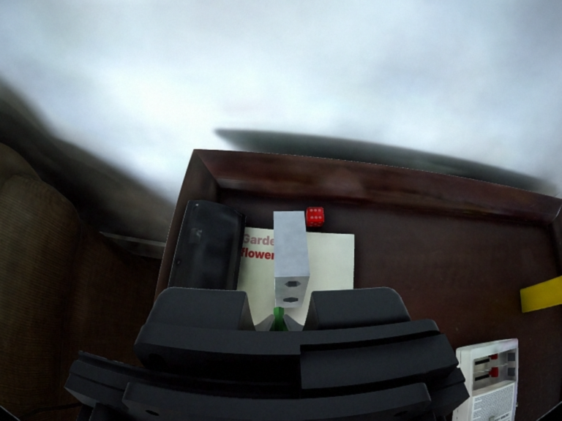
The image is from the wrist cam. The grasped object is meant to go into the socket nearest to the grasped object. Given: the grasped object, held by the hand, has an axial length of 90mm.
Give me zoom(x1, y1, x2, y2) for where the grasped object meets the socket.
zoom(220, 250, 320, 350)
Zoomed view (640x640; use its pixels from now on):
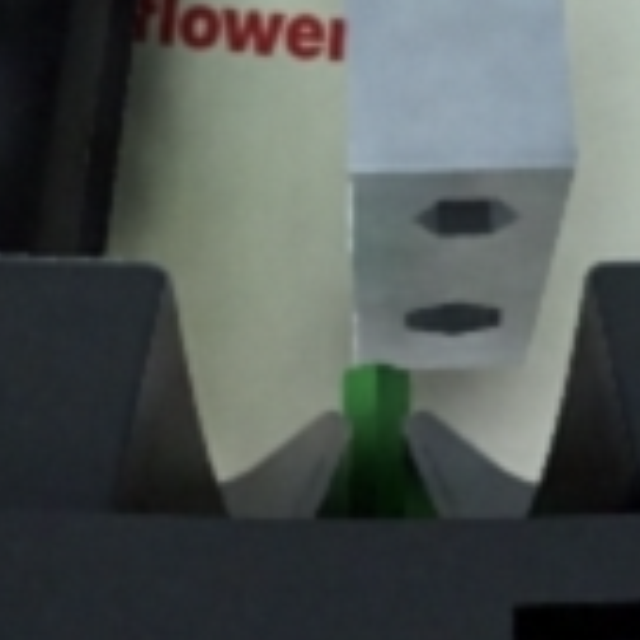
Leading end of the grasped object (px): (376, 378)
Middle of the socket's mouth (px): (454, 319)
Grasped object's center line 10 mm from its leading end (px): (376, 463)
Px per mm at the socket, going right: 9.6
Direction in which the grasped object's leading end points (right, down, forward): [-0.01, -0.62, 0.78]
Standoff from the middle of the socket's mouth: 6.6 mm
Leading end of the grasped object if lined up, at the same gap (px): (456, 377)
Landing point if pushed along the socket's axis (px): (375, 319)
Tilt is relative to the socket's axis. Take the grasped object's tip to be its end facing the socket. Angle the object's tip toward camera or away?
toward
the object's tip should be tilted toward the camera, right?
yes
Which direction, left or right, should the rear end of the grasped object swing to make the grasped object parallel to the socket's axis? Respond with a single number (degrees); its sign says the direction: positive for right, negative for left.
1
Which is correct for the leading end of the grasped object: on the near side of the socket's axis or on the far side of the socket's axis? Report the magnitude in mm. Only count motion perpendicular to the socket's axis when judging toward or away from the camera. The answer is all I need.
0.7 mm to the near side
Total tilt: 13°
